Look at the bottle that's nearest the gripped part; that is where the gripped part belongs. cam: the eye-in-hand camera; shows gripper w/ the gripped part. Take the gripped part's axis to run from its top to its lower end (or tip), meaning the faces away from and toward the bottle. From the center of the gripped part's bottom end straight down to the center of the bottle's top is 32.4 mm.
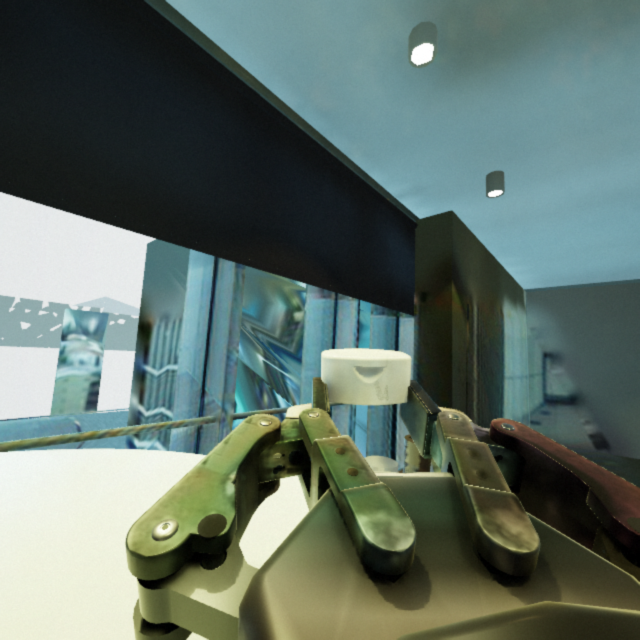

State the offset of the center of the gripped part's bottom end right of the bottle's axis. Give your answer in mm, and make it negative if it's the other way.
-9
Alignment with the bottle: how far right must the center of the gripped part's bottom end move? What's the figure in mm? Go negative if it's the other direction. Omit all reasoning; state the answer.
9
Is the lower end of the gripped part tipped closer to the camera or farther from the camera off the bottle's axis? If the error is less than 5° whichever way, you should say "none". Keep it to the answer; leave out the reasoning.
farther
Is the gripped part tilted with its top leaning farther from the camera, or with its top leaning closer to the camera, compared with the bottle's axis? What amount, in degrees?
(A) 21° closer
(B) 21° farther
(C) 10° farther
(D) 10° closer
D
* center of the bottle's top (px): [380, 461]
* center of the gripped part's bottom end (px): [364, 396]
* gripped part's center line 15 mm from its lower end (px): [364, 368]
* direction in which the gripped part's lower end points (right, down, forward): [-0.02, 1.00, 0.06]
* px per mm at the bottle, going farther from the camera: 0.6
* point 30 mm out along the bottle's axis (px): [381, 401]
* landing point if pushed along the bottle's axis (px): [362, 459]
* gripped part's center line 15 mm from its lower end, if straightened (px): [364, 367]
